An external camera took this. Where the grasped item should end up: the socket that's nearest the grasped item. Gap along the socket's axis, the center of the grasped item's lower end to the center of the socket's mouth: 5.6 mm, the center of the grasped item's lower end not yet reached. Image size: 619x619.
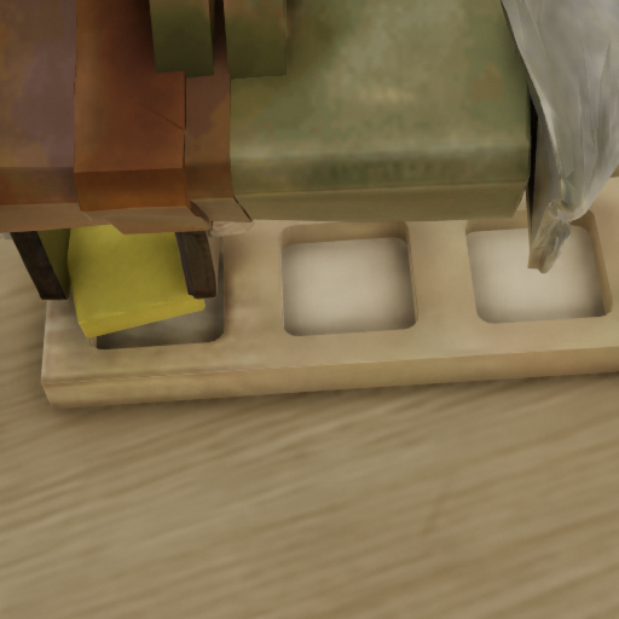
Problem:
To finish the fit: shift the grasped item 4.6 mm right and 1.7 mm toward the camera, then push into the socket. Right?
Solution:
No. Tilt the grasped item's top 3° right and 8° away from the camera, pivoting on its bottom. Turn it 11° clockwise, as seen from its top. Then make that move, and push it straight in.

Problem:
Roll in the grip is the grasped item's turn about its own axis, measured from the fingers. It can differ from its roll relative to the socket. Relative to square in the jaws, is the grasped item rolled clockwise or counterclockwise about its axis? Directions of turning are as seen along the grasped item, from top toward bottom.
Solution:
counterclockwise

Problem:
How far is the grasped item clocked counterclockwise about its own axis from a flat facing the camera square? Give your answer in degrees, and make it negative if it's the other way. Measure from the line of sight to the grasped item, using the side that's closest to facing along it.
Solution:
-9
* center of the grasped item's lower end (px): (136, 275)
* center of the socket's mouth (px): (157, 288)
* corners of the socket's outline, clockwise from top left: (94, 237), (223, 229), (224, 341), (88, 350)
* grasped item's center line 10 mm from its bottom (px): (129, 259)
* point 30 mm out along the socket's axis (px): (140, 221)
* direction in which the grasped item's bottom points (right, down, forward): [0.05, 0.40, 0.91]
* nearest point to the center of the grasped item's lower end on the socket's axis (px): (154, 276)
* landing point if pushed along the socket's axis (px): (139, 287)
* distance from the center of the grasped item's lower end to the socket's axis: 4.9 mm
